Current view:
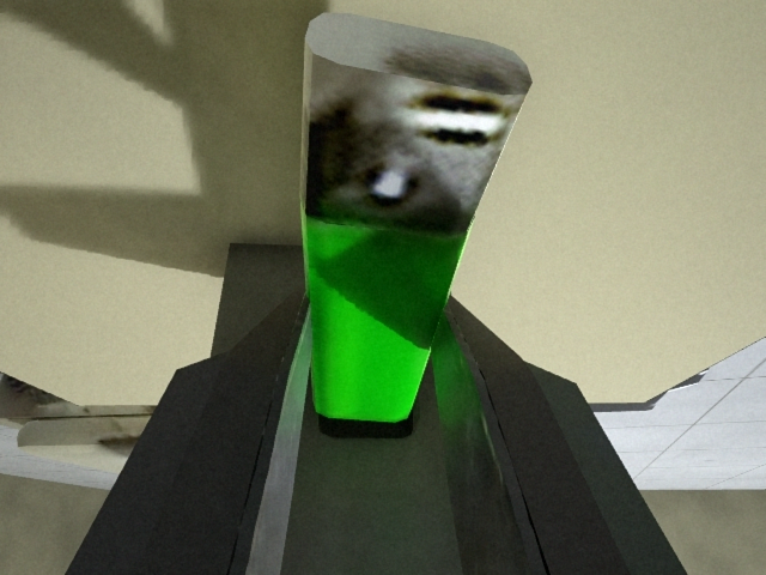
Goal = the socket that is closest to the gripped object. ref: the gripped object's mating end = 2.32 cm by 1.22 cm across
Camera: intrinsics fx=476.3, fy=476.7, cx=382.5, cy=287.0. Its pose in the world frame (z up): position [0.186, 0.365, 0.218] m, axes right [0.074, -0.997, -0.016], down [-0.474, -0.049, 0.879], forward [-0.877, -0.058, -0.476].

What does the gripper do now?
Tilt the gripped object's tail end 11° down in the image, pivoting on its leading end. Roll it 3° counterclockwise, as seen from its tail end. Move the gripped object 2 mm right and 1 mm down in the image. Then push it straight in.
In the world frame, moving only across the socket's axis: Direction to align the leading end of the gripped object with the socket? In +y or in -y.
-y
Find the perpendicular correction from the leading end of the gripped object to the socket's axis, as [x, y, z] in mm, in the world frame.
[0.0, -1.6, 0.9]
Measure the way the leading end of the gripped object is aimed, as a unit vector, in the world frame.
[-0.98, 0.02, 0.18]
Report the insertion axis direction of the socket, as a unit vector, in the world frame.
[-1.00, 0.00, 0.00]
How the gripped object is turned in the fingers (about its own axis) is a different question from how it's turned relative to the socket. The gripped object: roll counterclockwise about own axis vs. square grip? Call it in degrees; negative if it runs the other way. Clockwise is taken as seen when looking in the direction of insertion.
-2
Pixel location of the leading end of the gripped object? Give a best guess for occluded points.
(363, 395)
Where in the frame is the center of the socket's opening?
(368, 407)
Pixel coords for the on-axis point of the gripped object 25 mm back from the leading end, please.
(371, 337)
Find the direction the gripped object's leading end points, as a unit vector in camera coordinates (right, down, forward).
[-0.10, 0.63, 0.77]
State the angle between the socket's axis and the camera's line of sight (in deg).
14
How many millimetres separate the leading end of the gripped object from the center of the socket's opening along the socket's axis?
Unclear when looking along the axis: about 0 to 13 mm. A look from the side would help.
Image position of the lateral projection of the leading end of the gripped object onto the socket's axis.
(369, 399)
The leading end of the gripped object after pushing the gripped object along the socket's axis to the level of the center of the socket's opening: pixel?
(361, 404)
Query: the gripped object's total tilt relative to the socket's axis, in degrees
11
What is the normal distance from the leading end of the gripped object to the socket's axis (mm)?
2
